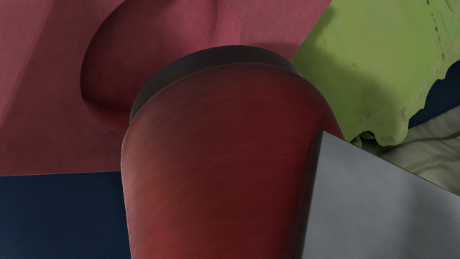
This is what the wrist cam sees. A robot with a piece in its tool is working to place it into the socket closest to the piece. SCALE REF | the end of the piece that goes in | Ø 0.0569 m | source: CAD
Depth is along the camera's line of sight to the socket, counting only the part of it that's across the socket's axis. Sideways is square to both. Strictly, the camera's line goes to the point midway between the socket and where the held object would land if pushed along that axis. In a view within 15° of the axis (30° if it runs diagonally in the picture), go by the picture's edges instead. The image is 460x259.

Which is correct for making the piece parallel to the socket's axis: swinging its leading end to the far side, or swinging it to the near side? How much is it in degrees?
Near side, 13 deg
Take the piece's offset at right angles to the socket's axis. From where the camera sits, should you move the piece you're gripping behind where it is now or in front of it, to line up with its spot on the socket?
In front
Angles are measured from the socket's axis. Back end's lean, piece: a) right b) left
b
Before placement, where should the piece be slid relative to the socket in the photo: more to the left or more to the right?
It should be slid more to the left.
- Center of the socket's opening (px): [168, 63]
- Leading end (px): [220, 117]
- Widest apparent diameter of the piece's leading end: 180 px
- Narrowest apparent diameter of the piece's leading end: 120 px
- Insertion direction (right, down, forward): [-0.59, -0.64, 0.49]
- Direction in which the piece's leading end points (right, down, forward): [-0.21, -0.74, 0.63]
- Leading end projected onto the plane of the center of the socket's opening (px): [171, 63]
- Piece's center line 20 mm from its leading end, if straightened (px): [264, 164]
